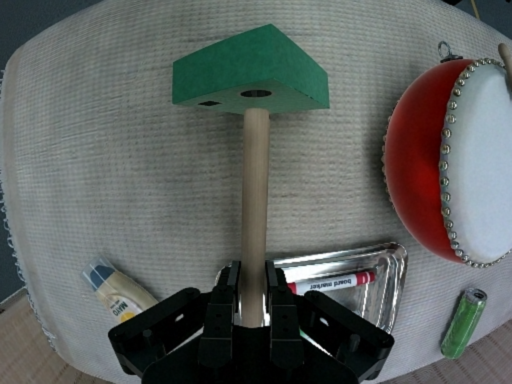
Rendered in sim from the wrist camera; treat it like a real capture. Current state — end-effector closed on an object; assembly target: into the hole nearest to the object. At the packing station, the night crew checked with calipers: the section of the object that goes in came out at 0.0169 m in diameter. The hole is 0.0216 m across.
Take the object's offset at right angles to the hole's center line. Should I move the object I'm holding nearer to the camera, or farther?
I should move it farther.
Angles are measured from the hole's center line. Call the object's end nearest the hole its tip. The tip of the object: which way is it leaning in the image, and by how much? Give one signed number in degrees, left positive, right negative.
-3°
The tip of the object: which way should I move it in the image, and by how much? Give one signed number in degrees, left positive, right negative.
3°
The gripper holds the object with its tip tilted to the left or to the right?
The tip is tilted to the right.
